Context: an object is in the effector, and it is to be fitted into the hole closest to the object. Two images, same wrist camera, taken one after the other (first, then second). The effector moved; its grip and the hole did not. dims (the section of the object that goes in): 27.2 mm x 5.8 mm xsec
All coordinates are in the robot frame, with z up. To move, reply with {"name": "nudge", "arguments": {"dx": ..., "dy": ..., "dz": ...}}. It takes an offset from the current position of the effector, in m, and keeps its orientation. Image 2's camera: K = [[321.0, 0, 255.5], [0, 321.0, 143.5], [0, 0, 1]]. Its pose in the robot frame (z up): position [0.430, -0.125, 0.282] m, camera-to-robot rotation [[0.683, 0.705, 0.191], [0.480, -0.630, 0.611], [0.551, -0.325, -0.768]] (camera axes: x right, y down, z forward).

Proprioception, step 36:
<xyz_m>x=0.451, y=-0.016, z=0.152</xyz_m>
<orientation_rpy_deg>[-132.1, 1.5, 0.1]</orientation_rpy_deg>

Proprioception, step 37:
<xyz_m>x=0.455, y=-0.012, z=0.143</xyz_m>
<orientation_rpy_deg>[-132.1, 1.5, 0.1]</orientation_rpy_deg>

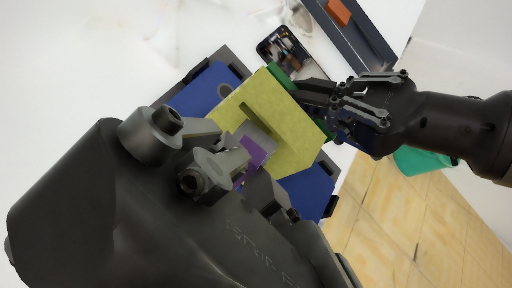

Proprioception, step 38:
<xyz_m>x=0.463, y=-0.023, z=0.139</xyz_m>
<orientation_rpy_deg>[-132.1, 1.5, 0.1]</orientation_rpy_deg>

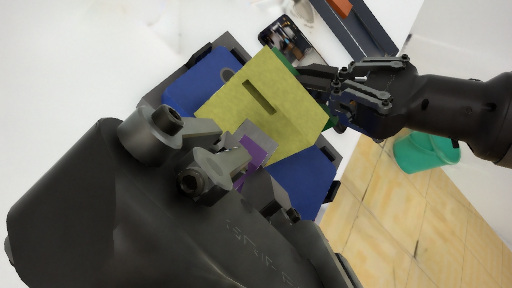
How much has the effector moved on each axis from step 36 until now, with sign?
x=0.012, y=-0.007, z=-0.013
